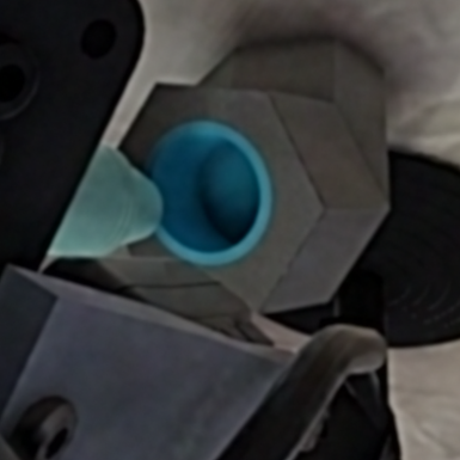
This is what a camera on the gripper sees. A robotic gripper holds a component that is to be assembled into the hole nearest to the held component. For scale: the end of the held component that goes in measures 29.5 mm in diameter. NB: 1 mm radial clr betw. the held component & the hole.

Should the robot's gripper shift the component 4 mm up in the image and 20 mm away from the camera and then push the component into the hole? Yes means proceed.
No. That move goes the wrong way. Swing the component's rear end 5° down in the image, pivoting on its leading end. Move the component 4 mm up in the image and 20 mm towards the camera. Then push it straight in.
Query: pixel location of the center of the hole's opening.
(203, 191)
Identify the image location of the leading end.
(136, 207)
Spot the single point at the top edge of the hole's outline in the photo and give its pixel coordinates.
(199, 131)
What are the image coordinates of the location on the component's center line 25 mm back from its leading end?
(91, 198)
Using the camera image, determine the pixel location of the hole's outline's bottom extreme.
(207, 253)
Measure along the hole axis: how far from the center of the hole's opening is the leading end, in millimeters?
1 mm
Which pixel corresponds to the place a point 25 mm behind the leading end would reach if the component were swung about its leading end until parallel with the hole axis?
(89, 207)
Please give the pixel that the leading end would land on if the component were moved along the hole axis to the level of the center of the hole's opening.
(138, 207)
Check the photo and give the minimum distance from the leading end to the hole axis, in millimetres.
20 mm
